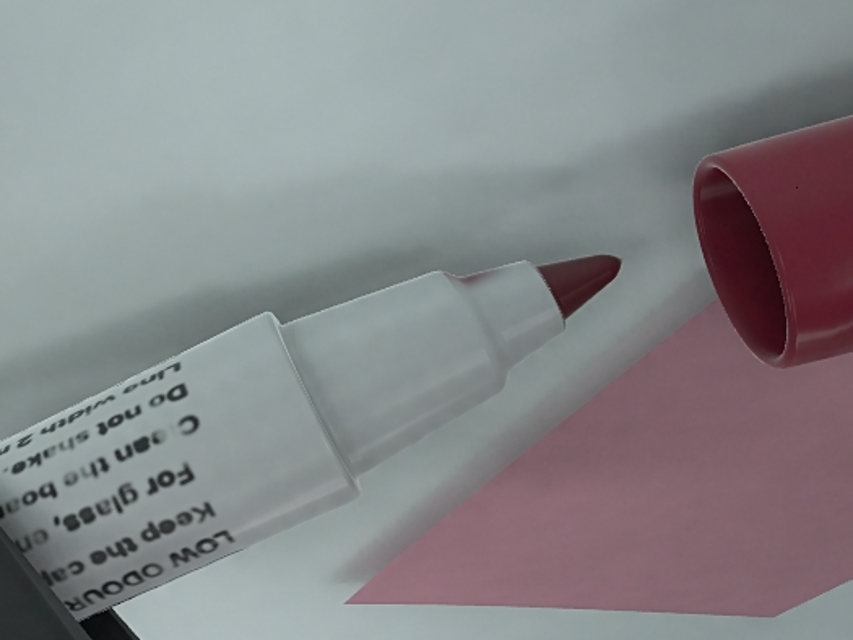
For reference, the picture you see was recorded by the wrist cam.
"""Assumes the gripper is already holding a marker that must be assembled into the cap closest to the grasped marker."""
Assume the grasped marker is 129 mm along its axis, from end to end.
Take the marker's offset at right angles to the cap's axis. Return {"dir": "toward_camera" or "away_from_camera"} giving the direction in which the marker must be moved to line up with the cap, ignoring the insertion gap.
{"dir": "toward_camera"}

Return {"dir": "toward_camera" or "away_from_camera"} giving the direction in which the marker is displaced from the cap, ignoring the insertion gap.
{"dir": "away_from_camera"}

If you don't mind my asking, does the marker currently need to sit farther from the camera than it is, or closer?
closer

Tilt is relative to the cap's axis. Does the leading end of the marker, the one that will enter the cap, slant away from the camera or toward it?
away

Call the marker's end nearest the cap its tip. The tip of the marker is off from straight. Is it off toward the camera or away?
away

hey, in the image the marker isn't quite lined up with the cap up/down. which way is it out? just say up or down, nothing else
up

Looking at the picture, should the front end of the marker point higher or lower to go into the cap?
lower
